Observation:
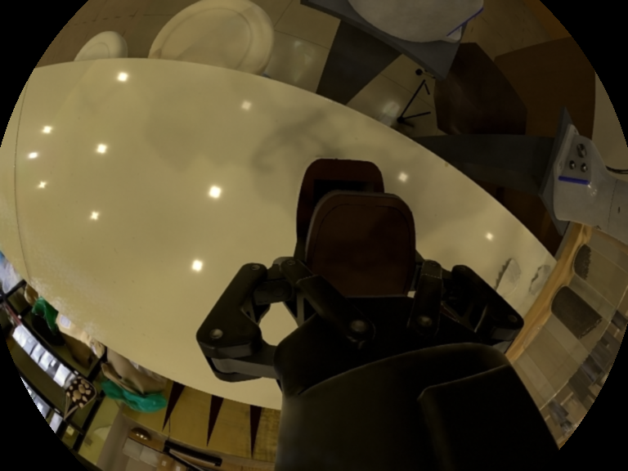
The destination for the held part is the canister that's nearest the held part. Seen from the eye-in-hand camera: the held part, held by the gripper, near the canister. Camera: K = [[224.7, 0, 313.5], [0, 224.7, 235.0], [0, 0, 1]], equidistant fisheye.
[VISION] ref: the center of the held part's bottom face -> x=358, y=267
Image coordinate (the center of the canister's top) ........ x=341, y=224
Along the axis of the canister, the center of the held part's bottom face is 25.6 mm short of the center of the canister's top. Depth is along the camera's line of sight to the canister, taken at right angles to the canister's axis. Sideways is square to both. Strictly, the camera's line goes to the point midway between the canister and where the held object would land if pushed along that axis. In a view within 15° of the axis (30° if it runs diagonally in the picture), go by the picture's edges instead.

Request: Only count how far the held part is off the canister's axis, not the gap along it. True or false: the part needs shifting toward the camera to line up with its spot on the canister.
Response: True

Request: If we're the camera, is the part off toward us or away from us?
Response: away from us

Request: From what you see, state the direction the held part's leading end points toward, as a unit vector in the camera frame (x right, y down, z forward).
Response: [0.01, -0.25, 0.97]

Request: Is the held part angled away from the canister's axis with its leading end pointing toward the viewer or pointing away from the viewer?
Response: away

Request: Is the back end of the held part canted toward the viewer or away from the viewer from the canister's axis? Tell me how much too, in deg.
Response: toward, 8°

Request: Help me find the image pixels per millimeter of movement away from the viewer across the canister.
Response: 1.3

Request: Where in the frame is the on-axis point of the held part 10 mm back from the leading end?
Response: x=361, y=273

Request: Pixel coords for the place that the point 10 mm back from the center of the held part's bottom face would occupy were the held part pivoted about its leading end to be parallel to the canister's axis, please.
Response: x=362, y=275

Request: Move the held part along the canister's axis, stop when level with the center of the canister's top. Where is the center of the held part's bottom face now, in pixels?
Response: x=350, y=251
